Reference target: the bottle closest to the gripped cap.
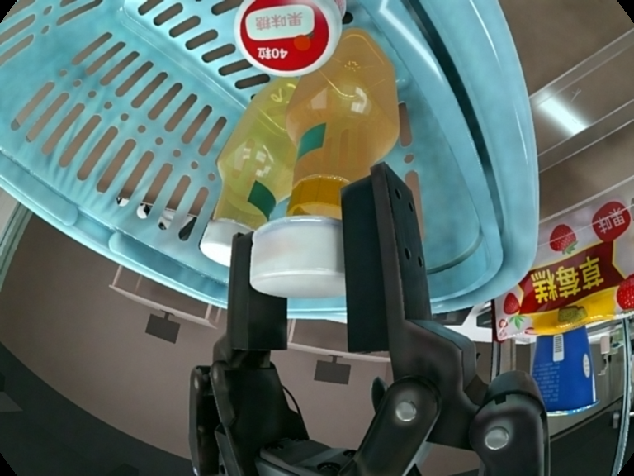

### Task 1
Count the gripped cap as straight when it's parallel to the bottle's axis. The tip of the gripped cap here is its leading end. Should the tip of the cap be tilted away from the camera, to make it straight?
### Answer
Yes
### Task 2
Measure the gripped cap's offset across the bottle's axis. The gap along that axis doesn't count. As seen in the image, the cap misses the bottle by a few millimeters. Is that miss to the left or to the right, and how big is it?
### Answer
To the left, 4.3 mm
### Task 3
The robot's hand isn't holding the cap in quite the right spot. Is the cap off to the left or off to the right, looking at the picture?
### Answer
It's off to the left.
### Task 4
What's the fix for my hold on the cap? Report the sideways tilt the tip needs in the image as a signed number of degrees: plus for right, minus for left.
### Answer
10°
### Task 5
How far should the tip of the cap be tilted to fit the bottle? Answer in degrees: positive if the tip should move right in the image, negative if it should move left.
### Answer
+10°
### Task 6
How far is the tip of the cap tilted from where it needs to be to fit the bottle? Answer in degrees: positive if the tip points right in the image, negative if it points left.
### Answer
-10°
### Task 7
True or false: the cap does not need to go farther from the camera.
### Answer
False
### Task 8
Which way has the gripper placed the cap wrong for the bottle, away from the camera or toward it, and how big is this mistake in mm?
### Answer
Toward the camera, 14.7 mm.
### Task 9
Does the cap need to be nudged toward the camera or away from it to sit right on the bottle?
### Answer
Away from it
